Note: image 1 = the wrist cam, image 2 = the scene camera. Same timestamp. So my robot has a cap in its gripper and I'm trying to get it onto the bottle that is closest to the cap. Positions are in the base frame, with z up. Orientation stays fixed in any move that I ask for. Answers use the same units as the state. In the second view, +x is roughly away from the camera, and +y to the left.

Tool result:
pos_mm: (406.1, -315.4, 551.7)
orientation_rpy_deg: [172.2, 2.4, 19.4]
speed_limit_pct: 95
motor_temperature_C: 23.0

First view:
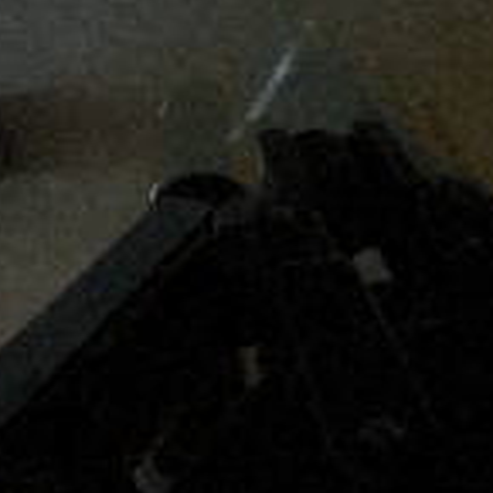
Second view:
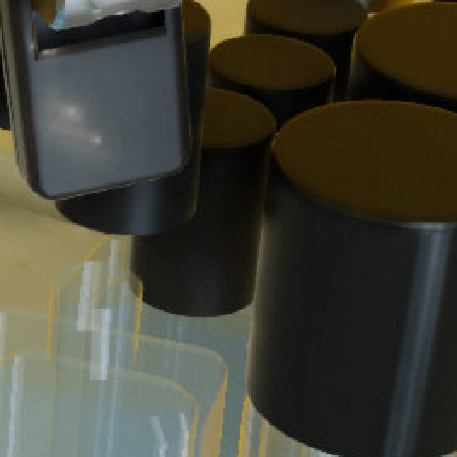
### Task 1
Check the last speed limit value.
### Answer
95%
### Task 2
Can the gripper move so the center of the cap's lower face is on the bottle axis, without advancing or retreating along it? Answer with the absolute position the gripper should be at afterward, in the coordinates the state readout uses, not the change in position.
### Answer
(404.1, -312.6, 551.7)
